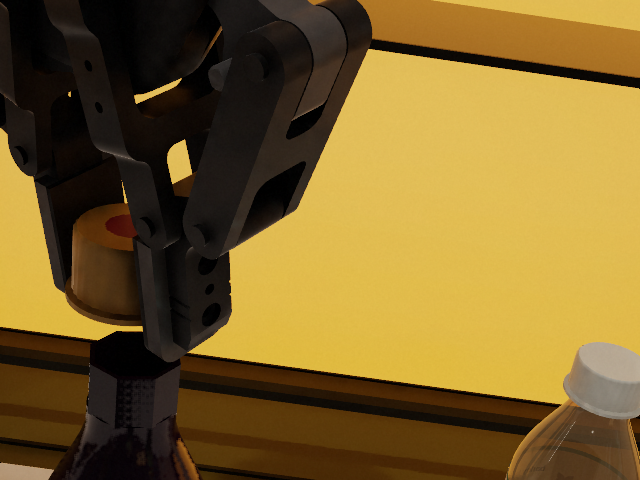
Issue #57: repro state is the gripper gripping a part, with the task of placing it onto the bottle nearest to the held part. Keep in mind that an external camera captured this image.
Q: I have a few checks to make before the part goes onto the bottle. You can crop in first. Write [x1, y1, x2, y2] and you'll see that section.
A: [0, 190, 260, 450]
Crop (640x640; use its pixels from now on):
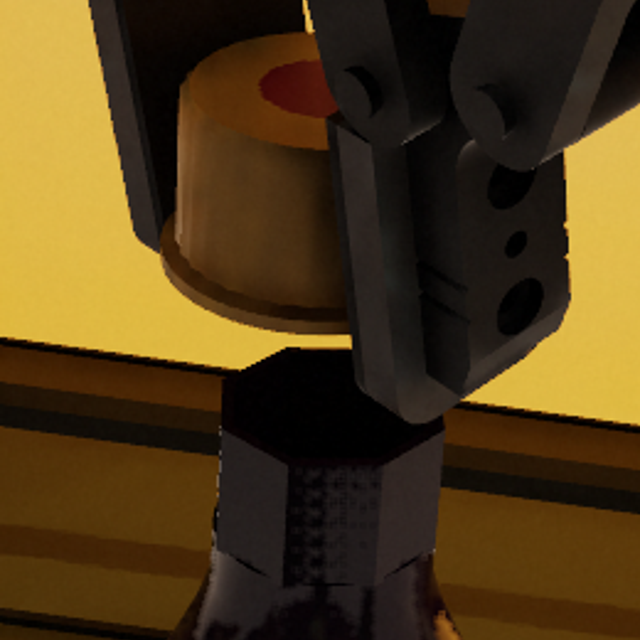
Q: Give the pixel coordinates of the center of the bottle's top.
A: (333, 403)
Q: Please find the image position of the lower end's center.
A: (318, 255)
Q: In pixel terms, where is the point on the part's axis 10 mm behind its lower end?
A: (323, 173)
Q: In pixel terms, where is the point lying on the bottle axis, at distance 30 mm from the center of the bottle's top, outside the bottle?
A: (348, 167)
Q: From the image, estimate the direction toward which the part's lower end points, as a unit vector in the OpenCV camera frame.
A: [-0.13, 0.89, 0.43]
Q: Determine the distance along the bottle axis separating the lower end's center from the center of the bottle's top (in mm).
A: 20
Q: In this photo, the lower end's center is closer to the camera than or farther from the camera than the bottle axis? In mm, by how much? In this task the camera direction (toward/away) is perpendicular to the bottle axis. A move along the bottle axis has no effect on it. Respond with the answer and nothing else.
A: 2 mm closer
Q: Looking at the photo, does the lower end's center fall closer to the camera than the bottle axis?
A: yes
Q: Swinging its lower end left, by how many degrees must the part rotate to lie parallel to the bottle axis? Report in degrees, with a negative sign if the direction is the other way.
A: 0
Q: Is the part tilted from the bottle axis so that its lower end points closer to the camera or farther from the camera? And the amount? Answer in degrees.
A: 0 degrees
